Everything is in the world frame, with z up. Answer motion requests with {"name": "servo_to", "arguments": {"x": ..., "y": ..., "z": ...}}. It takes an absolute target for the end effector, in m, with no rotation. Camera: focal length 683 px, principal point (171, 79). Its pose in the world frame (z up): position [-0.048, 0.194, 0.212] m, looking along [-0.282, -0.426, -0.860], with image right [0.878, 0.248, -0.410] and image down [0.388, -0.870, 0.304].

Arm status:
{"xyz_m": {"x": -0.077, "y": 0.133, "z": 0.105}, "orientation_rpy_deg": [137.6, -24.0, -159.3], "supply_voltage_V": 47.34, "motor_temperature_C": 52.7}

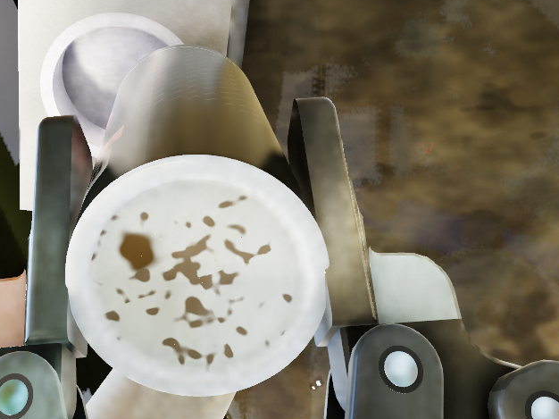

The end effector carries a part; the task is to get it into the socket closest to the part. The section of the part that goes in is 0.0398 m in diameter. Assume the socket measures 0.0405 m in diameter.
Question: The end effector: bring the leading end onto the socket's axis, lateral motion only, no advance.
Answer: {"name": "servo_to", "arguments": {"x": -0.095, "y": 0.130, "z": 0.112}}
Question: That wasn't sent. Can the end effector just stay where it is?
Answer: {"name": "servo_to", "arguments": {"x": -0.077, "y": 0.133, "z": 0.105}}
